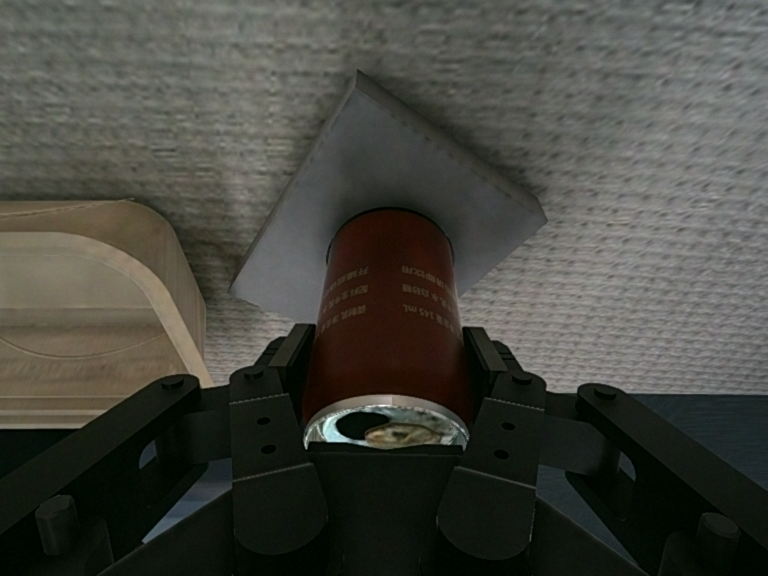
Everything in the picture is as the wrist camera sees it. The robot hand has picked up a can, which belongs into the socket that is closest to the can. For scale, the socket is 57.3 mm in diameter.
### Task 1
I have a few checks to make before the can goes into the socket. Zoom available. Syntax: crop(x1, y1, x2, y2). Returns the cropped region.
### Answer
crop(210, 120, 590, 500)
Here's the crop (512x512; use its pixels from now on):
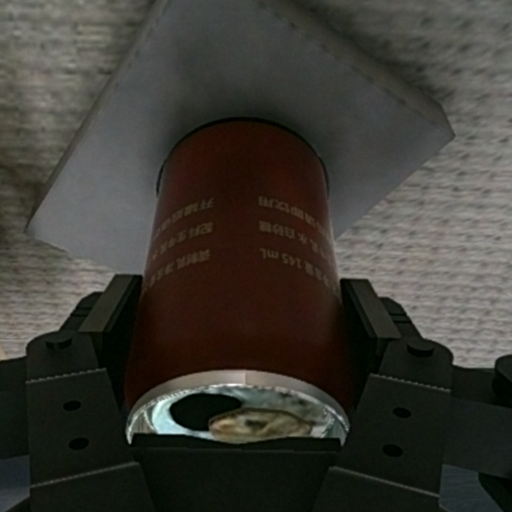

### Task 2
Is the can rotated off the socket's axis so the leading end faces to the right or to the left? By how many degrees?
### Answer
right, 1.5°

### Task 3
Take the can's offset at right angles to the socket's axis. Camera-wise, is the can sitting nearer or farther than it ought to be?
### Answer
nearer

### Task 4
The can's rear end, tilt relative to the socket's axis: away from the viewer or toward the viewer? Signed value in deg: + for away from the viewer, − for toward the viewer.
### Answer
-1.0
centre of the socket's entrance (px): [242, 194]
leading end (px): [243, 184]
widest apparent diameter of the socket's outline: 173 px
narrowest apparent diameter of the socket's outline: 130 px
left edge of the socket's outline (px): [157, 196]
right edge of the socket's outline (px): [329, 193]
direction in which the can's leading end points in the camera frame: [0.02, -0.69, 0.72]
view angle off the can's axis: 39.5°
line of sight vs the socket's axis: 41.6°
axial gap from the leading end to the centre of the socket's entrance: 1.2 mm
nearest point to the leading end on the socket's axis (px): [242, 197]
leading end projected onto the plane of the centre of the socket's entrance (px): [242, 181]
